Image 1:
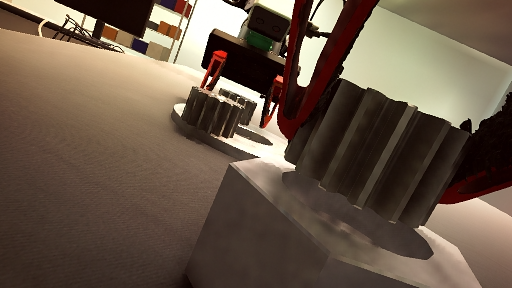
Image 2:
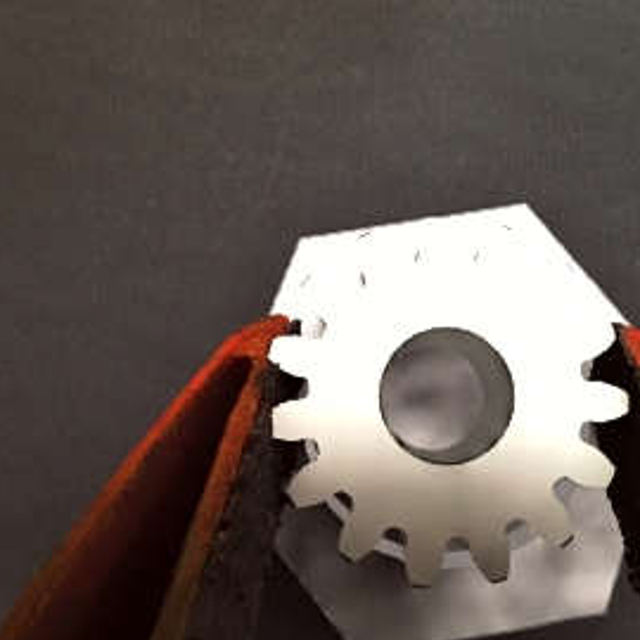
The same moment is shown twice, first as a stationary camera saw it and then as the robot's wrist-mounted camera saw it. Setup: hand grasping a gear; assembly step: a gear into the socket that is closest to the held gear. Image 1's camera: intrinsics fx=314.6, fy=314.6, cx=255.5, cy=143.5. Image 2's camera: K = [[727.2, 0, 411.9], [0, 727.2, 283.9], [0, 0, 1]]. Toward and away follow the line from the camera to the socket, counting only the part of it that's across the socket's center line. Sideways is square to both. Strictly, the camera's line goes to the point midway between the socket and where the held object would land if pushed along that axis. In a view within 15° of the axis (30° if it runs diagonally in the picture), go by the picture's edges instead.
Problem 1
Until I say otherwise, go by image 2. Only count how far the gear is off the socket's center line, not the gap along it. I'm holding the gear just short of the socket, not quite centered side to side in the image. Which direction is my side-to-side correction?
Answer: Rightward.
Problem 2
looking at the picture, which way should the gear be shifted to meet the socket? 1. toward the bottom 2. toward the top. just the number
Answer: 1
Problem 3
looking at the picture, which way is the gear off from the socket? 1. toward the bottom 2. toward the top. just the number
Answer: 2
